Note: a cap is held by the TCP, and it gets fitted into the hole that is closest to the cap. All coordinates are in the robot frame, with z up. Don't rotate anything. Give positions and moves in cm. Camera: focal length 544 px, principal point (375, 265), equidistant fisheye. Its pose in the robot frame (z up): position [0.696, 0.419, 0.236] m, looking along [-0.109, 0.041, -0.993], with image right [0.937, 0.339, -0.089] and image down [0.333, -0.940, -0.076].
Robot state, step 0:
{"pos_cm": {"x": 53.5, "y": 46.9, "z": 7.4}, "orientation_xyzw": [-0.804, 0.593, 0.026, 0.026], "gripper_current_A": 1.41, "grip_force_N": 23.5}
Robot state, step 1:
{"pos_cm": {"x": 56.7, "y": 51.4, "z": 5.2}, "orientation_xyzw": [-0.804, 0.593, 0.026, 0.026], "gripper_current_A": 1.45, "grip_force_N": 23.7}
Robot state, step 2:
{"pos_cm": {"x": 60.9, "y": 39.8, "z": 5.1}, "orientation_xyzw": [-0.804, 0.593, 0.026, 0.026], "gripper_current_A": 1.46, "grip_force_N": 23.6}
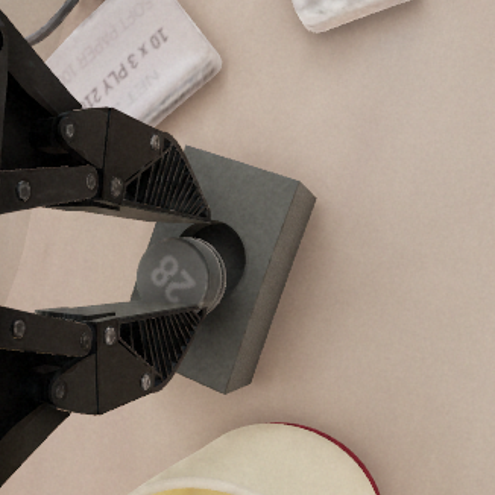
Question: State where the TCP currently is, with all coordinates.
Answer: {"x": 60.9, "y": 39.8, "z": 5.1}

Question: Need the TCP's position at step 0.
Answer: {"x": 53.5, "y": 46.9, "z": 7.4}
